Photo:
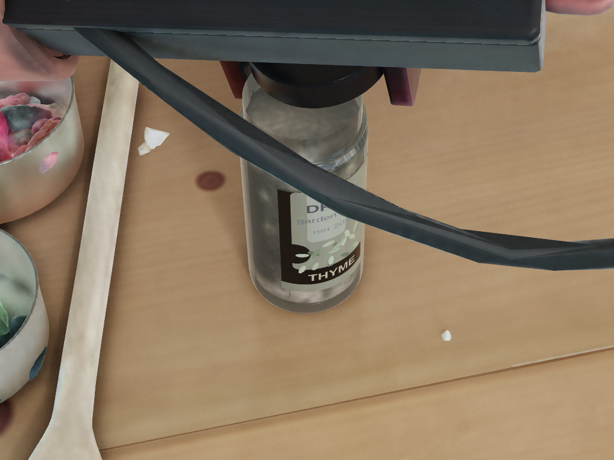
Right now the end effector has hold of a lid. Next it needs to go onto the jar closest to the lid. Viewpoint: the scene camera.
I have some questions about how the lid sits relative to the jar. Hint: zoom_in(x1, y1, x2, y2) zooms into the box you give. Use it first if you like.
zoom_in(130, 0, 440, 310)
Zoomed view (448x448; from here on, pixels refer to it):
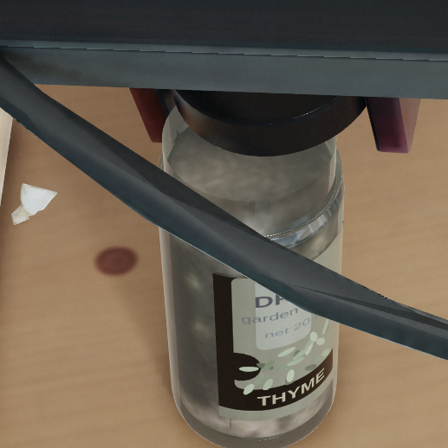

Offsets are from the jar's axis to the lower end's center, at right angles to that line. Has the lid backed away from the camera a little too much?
Yes

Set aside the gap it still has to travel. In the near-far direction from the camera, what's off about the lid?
It's too far from the camera.

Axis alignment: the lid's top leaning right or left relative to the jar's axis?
left

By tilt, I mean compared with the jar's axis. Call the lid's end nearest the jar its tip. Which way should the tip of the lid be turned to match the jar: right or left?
Left

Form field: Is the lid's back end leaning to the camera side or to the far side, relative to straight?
The back end leans 8° to the camera side.

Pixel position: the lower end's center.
[275, 71]

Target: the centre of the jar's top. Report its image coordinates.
[249, 136]

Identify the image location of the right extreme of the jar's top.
[337, 135]

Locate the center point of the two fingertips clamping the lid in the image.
[288, 115]

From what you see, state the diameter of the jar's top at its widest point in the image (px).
175

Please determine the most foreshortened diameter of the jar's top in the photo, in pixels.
125

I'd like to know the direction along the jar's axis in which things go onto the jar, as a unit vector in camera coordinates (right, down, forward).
[0.01, 0.62, 0.79]

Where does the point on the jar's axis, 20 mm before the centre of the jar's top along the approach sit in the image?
[247, 64]

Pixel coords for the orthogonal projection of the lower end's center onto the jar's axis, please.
[248, 116]

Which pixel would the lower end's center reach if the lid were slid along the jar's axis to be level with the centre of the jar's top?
[275, 91]

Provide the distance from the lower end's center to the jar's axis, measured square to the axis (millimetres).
14
